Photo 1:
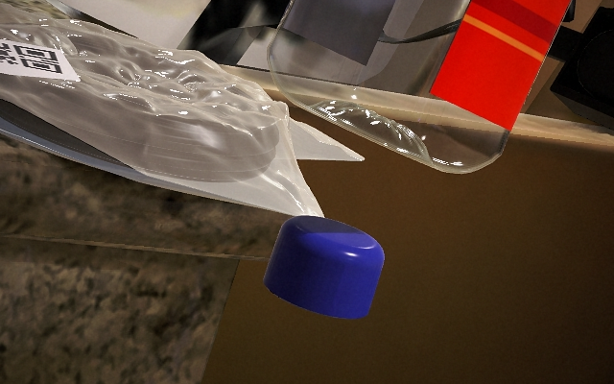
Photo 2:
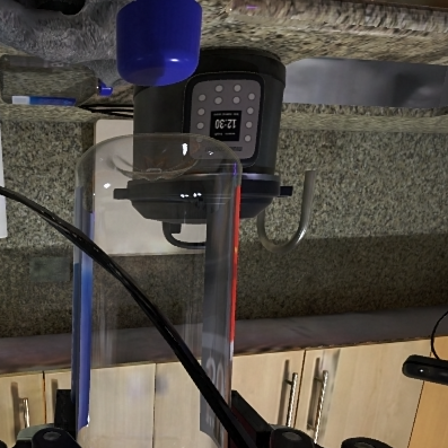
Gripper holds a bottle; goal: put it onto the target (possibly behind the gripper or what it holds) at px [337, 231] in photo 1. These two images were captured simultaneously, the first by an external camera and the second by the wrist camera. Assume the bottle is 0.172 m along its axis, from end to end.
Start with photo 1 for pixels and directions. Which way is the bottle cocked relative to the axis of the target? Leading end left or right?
left

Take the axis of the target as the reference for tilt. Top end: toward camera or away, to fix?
toward

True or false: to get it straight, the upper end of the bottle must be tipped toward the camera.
True
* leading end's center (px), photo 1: [368, 137]
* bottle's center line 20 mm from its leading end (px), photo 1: [398, 72]
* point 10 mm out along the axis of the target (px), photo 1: [347, 198]
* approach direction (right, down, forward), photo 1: [-0.29, 0.92, 0.24]
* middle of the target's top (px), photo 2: [156, 77]
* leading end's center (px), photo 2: [154, 156]
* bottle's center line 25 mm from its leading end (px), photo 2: [152, 219]
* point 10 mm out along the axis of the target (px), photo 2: [155, 106]
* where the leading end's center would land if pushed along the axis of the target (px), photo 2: [156, 76]
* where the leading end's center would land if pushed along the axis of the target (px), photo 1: [338, 230]

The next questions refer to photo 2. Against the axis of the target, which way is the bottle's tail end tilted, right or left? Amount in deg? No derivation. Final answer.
0°

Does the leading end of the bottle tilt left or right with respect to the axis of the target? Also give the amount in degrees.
0°
